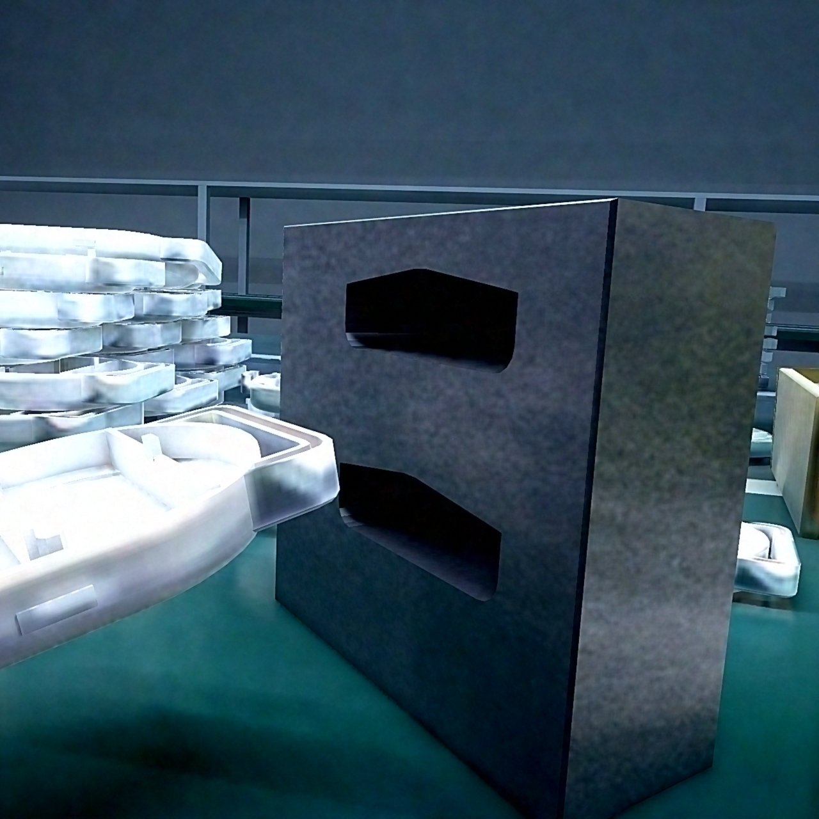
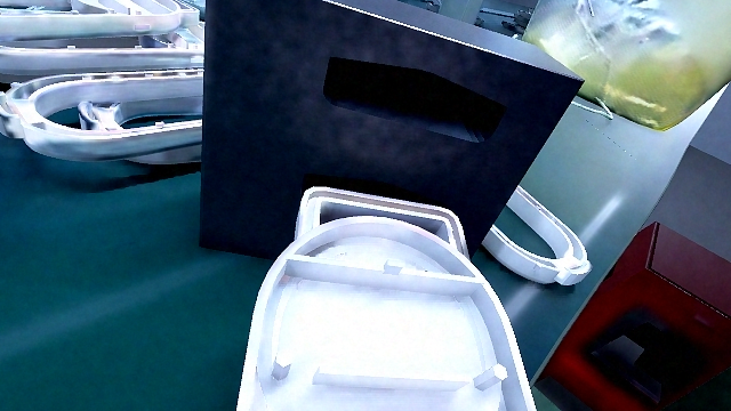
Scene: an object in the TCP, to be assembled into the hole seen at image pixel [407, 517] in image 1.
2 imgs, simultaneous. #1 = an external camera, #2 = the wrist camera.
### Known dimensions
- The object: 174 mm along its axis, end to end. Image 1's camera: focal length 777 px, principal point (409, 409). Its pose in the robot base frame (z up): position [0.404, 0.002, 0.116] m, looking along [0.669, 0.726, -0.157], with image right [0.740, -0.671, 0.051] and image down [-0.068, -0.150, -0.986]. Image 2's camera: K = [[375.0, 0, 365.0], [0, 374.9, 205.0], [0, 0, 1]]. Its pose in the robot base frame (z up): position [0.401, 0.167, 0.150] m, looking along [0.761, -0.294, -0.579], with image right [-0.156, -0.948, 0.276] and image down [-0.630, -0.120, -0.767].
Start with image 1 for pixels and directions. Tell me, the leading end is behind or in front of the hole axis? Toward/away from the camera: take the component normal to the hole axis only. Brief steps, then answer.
Image 1: leading end at (281, 444), hole at (407, 517)
Image 2: leading end at (379, 208), hole at (377, 201)
Let g be the gap along the axis, d the offset away from image 1's camera, and s the offset downward in image 1
s ≈ -17.8 mm
In image 1 it looks 22.6 mm out along the axis: 0.84 g + 0.54 d + 0.03 s = 22.6
In image 2 it looks 0.2 mm across the axis (right is positive): -1.0 d - 0.07 s = 0.2
Solving: g = 26.9 mm, d = 1.0 mm
Answer: Behind
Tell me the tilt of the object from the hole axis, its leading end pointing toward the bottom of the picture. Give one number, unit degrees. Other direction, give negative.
-12
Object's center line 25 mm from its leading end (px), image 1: (159, 483)
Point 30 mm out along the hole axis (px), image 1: (278, 536)
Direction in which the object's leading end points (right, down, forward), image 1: [0.78, -0.26, 0.57]
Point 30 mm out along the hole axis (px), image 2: (382, 256)
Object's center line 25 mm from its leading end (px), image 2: (384, 280)
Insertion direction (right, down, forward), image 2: [-0.02, -0.61, 0.79]
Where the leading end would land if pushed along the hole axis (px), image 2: (375, 162)
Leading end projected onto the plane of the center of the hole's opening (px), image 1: (395, 435)
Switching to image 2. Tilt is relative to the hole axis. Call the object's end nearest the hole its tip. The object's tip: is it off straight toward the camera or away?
Toward, by 12°.
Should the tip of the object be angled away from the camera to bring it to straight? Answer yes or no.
yes
